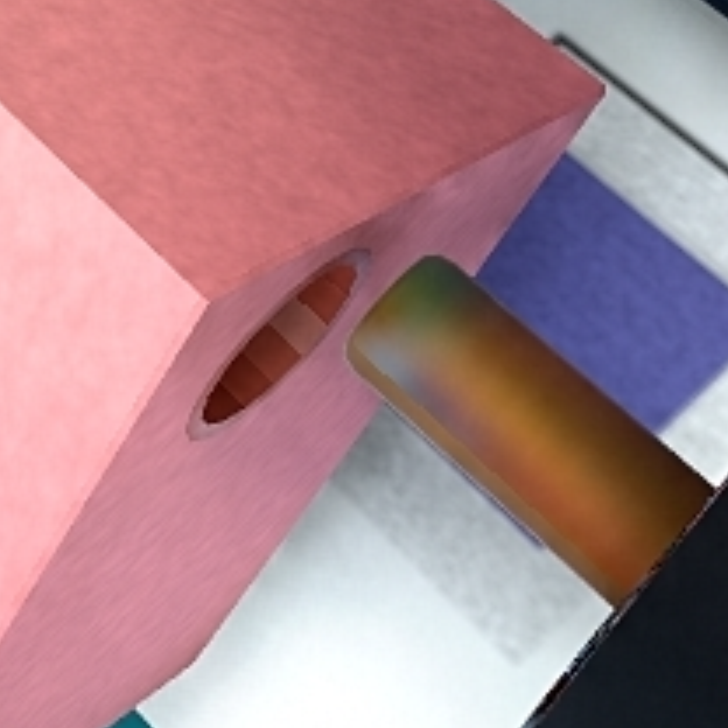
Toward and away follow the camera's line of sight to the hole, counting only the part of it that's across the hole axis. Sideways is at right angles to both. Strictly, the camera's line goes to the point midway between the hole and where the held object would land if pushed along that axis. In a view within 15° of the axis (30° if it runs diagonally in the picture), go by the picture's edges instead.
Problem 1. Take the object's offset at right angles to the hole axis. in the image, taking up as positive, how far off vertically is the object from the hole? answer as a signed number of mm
+7.9 mm
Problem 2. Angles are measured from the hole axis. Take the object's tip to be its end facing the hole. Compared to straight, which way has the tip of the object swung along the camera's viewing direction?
Toward the camera
